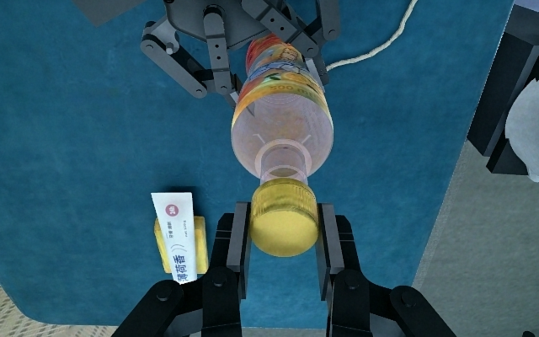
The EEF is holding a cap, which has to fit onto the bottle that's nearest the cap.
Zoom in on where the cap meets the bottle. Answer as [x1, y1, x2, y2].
[200, 140, 340, 280]
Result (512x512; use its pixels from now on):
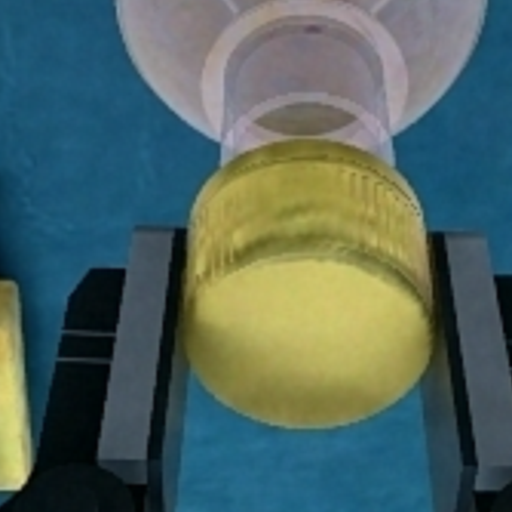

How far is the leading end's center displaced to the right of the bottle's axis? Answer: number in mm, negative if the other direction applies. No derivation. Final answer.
0

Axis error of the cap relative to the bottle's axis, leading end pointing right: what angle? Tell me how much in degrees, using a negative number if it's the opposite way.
0

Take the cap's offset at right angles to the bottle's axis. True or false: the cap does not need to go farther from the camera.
False

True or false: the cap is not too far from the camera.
True

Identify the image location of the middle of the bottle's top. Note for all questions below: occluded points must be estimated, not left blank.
x=306, y=165

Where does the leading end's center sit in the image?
x=306, y=235

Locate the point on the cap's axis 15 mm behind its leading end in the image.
x=308, y=315

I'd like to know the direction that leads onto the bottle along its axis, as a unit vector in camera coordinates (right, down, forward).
[0.02, -0.56, 0.83]

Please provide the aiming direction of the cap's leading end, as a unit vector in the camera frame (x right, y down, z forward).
[0.02, -0.55, 0.83]

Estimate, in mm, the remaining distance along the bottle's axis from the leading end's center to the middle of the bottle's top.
21 mm

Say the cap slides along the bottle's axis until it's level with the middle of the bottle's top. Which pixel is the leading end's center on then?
x=304, y=141

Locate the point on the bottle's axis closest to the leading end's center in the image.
x=308, y=260

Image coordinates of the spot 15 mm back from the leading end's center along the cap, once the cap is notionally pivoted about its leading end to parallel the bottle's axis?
x=307, y=315
